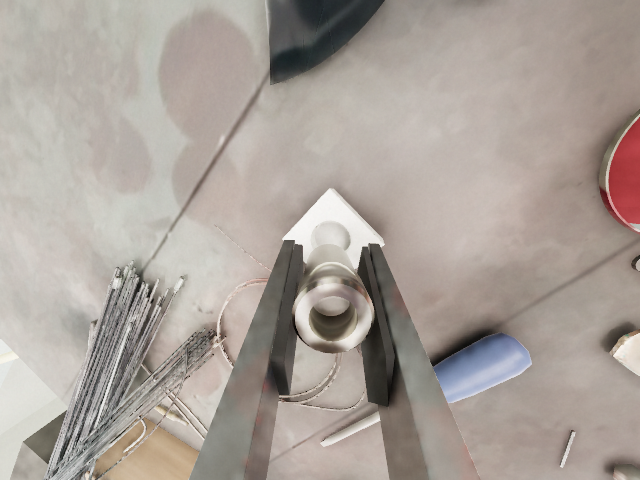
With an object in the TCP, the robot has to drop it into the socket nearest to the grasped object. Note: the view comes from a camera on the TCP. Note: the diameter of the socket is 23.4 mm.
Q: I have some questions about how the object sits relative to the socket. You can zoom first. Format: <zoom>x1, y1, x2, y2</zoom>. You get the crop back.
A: <zoom>230, 200, 370, 340</zoom>
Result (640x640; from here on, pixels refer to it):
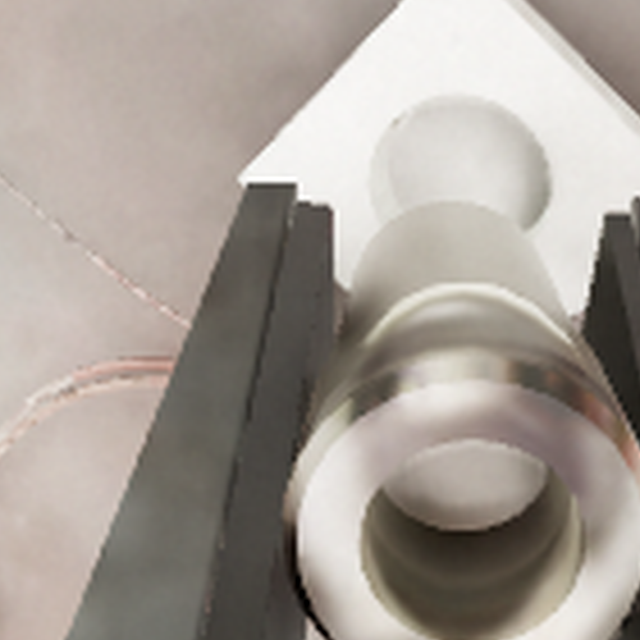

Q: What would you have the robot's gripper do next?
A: Swing the object's tail end 12° left, pivoting on its leading end. Shift the object 3.2 mm left and 6.4 mm up in the image. Then slide it straight in.

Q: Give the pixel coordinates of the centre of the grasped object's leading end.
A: (450, 297)

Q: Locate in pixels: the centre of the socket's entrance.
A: (458, 186)

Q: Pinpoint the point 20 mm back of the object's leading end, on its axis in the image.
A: (458, 374)

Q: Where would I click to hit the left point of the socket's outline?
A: (367, 181)

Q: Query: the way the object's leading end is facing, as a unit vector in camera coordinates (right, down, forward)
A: [0.01, -0.19, 0.98]

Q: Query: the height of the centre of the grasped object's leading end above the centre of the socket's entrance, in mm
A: 23.2

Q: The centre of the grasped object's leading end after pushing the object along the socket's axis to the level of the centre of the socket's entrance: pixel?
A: (482, 236)

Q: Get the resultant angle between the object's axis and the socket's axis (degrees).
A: 12
